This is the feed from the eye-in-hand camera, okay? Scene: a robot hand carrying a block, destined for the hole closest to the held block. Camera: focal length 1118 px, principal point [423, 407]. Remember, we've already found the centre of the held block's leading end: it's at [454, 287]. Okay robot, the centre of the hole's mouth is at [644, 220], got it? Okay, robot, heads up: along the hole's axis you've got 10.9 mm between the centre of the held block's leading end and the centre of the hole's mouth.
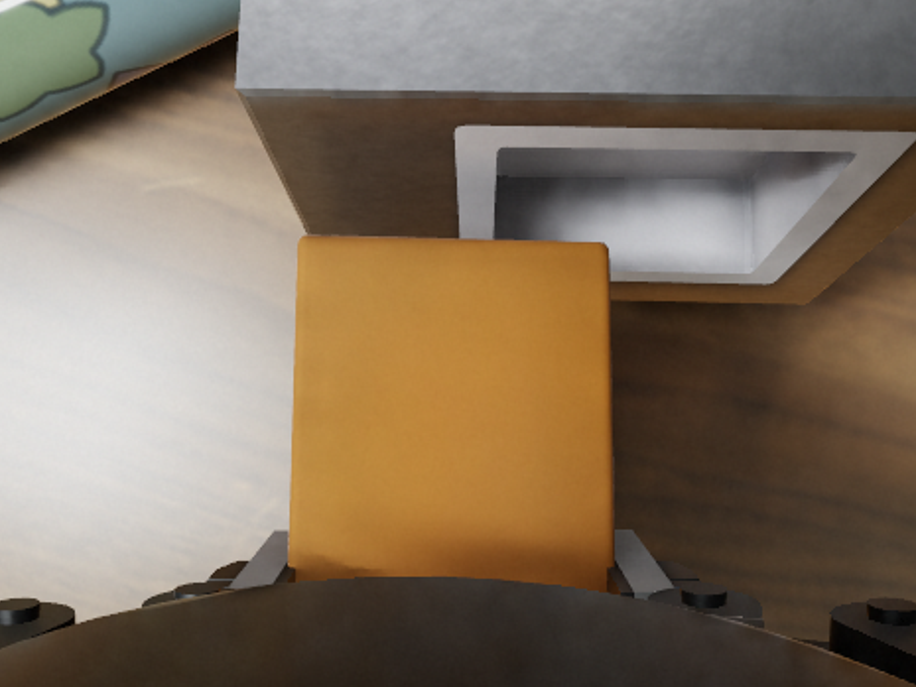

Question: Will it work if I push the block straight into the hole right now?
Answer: No. Move the block 29.0 mm right. Then guide it straight in.
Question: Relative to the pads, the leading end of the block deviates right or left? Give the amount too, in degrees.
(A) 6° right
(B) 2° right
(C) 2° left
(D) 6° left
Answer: B
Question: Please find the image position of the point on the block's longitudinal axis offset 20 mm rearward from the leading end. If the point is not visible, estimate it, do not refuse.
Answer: [450, 414]
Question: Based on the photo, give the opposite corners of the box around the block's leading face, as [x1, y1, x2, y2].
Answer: [296, 229, 610, 330]
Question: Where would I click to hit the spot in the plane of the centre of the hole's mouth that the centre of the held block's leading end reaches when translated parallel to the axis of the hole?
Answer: [456, 219]
